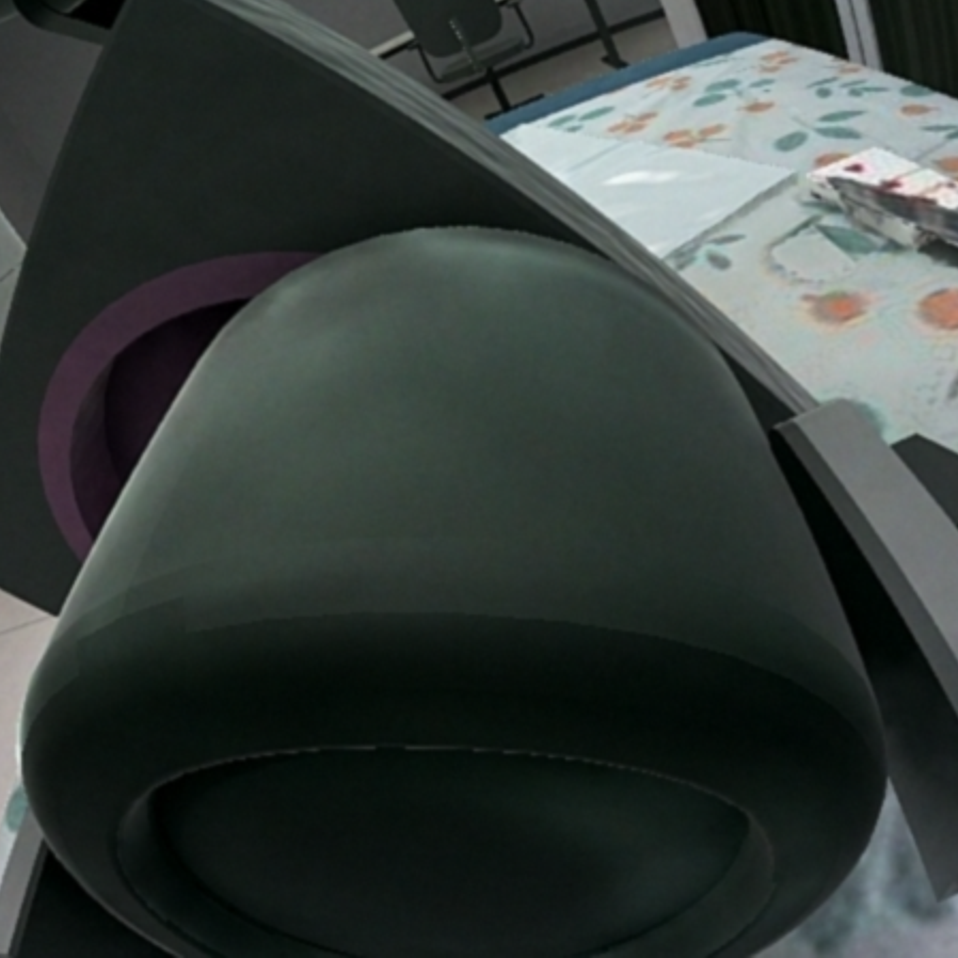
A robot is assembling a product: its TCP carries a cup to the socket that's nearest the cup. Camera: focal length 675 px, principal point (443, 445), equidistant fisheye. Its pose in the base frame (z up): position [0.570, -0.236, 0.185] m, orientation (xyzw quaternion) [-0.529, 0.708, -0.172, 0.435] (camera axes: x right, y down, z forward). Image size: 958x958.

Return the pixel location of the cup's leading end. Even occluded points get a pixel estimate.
(461, 543)

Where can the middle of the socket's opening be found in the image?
(310, 531)

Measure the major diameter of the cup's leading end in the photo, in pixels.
594 px

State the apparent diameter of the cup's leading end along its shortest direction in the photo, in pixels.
507 px

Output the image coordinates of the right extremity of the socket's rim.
(563, 553)

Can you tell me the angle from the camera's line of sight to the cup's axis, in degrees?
35°

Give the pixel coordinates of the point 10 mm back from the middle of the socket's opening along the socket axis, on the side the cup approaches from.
(301, 581)

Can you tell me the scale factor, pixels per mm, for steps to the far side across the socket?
4.5

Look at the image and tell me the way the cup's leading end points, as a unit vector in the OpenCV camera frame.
[0.05, -0.46, 0.89]

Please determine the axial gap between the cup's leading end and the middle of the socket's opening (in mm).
13.6 mm

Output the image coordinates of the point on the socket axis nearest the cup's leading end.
(298, 600)

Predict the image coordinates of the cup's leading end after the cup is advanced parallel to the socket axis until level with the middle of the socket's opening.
(459, 472)

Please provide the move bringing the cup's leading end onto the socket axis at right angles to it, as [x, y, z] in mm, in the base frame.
[1.6, 25.5, -1.1]

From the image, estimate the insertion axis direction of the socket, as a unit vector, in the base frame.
[1.00, -0.06, 0.00]

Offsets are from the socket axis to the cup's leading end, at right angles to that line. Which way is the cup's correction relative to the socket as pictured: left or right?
Left

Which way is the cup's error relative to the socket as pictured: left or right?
Right

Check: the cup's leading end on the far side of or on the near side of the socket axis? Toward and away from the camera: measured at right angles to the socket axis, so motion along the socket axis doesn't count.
Near side

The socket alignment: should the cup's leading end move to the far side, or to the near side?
Far side

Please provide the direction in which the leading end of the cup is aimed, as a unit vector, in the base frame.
[0.98, -0.02, -0.20]

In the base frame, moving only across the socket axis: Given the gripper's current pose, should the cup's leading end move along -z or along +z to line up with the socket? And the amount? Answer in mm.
-z, 1.1 mm

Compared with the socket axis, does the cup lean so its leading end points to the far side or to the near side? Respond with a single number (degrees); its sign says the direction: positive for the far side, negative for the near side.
11

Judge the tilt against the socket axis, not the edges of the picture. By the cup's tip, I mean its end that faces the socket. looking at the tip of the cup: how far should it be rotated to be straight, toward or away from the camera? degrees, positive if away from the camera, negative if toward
-11°

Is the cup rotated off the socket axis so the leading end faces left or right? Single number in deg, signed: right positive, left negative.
4

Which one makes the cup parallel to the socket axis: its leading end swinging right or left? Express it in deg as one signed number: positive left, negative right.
4
